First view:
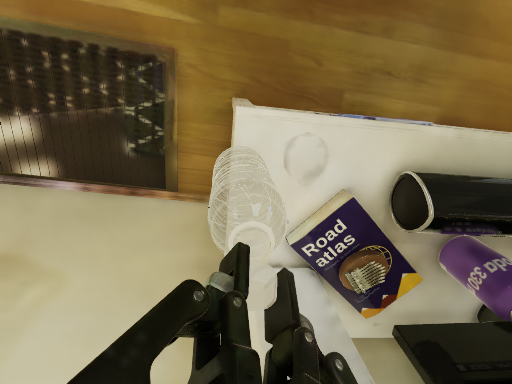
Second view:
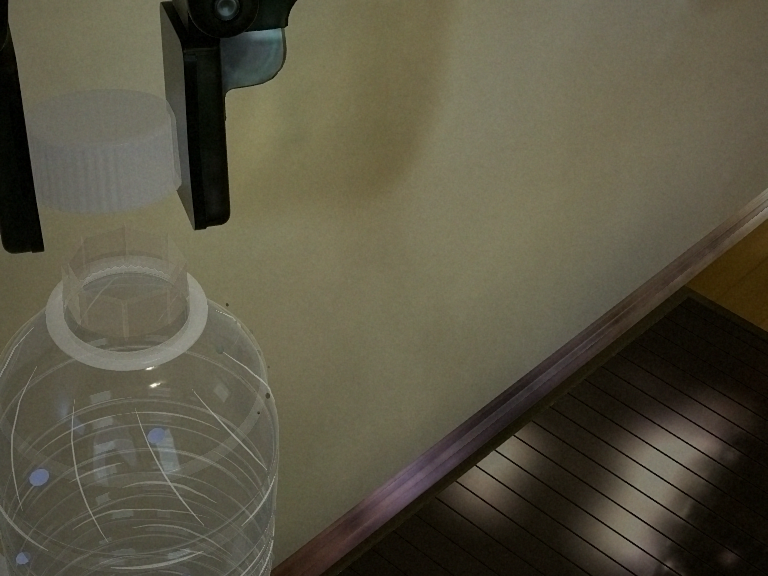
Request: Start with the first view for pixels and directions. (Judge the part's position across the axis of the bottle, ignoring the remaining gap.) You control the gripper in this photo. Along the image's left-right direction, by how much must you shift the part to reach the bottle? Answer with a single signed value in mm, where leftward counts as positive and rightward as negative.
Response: -2.7 mm
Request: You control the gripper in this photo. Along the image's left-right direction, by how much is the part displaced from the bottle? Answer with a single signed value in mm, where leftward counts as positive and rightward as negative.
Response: +2.7 mm
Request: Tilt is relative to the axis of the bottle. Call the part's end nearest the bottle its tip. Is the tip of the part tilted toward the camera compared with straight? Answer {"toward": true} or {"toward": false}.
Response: {"toward": true}
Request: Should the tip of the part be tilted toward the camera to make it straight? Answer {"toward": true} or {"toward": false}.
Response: {"toward": false}
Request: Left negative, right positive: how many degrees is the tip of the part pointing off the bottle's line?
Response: 10°
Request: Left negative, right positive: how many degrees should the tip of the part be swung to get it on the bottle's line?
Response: -10°
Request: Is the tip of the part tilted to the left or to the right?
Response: The tip is tilted to the right.
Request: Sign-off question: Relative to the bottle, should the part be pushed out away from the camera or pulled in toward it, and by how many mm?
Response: In toward the camera, 5.4 mm
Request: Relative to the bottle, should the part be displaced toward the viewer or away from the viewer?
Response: Toward the viewer
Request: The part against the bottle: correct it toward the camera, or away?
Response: toward the camera
